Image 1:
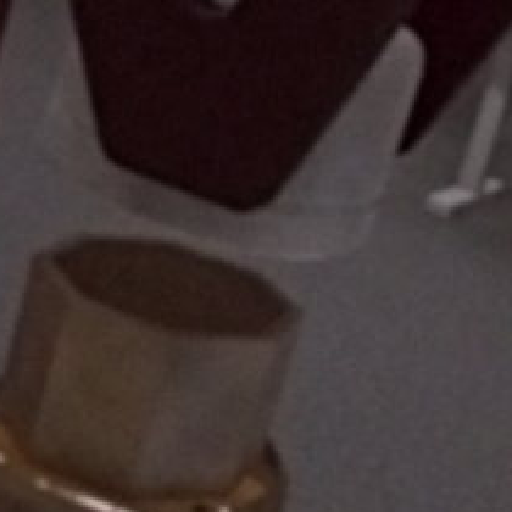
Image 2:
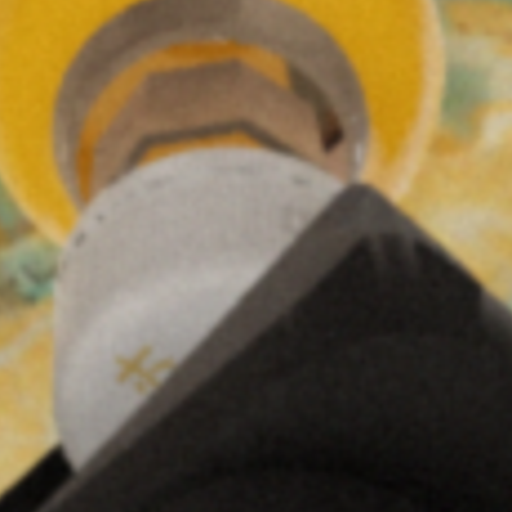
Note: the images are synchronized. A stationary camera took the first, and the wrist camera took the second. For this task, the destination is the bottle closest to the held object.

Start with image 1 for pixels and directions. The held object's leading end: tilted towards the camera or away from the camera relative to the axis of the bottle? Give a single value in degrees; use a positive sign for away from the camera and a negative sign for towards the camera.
3

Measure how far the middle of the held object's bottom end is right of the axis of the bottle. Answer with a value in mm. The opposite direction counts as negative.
1

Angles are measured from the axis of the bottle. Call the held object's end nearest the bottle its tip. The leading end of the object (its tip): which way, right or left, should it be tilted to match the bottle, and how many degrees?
Right, 2°

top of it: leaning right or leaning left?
right
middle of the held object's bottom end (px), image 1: (208,183)
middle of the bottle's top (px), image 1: (173,284)
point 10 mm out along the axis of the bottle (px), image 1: (201,186)
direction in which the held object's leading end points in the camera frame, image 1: [-0.35, 0.91, 0.23]
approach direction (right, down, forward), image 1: [-0.30, 0.93, 0.19]
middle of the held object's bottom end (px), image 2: (224,292)
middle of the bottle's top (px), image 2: (216,236)
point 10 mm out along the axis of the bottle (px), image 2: (218,287)
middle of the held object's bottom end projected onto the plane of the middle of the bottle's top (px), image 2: (221,238)
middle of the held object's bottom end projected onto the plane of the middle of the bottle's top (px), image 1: (179,286)

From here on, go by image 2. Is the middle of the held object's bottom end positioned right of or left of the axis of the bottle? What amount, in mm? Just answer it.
0 mm

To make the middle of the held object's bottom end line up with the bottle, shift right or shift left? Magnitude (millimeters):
0 mm

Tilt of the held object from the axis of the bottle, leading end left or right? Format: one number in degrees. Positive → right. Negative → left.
-1
